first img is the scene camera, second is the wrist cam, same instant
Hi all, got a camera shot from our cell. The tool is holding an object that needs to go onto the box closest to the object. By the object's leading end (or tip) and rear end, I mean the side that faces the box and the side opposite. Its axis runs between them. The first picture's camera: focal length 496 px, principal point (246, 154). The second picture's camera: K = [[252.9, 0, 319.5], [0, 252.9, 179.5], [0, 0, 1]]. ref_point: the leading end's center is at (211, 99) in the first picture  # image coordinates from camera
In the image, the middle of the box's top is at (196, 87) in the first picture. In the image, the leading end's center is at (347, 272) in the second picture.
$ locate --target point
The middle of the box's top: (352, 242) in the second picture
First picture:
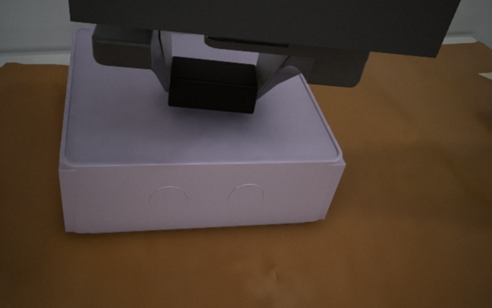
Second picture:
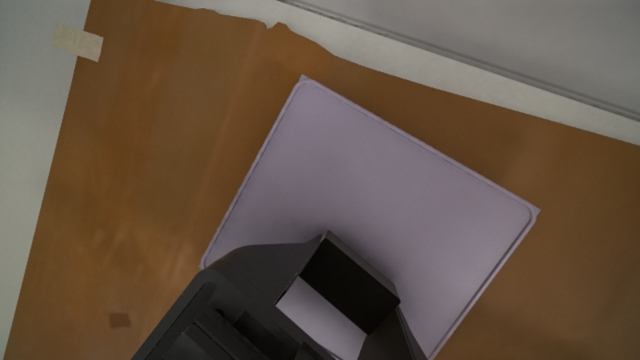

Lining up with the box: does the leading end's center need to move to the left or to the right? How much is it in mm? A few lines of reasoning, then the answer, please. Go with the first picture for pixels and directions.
Leading end at (211, 99), box at (196, 87)
Gap along the axis ≈ 3.2 mm
Pushed straight on, it lands at (210, 103)
Its miss has a component of 15.9 px to the right
Scale that way ≈ 1.64 px/mm
Offset = 15.9 / 1.64 = 9.7 mm
Answer: left, 9.7 mm
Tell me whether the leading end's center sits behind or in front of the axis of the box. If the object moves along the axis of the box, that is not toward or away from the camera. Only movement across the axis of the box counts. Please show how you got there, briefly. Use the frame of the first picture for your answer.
The first picture: leading end at (211, 99), box at (196, 87)
The second picture: leading end at (347, 272), box at (352, 242)
Let g be the gap along the axis, d the offset away from the first picture's camera, and s the offset to the right in the first picture
s ≈ 9.7 mm
In the first picture it looks -5.4 mm out along the axis: 0.83 g + 0.56 d - 0.01 s = -5.4
In the second picture it looks 17.2 mm out along the axis: 0.32 g - 0.71 d + 0.63 s = 17.2
Solving: g = 3.2 mm, d = -14.2 mm
Answer: in front
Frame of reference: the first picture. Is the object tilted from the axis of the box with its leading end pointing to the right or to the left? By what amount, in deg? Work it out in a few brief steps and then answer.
Leading end at (211, 99)
10 mm back along its center line: (212, 84)
If it were straight, that would be at (213, 85)
The difference has a component of 0.2 px to the left
At about 1.71 px/mm, that's 0.2 / 1.71 = 0.1 mm
Its rear end leans asin(0.1 / 10) = 1° that way, so its leading end points to the right
Answer: right, 1 degree
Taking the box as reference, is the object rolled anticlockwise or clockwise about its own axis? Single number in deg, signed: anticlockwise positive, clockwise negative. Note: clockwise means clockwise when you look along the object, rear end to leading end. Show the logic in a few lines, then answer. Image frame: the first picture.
Across its leading end, its midline runs from (168, 95) to (252, 103)
Matched to the box, that would run from (168, 98) to (251, 99)
So it's rolled about 8° clockwise
Answer: -8
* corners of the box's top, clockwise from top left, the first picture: (76, 28), (281, 38), (342, 160), (63, 164)
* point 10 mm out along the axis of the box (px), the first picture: (198, 74)
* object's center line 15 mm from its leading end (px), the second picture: (347, 283)
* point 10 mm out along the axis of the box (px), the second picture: (352, 248)
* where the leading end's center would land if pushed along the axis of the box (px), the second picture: (347, 269)
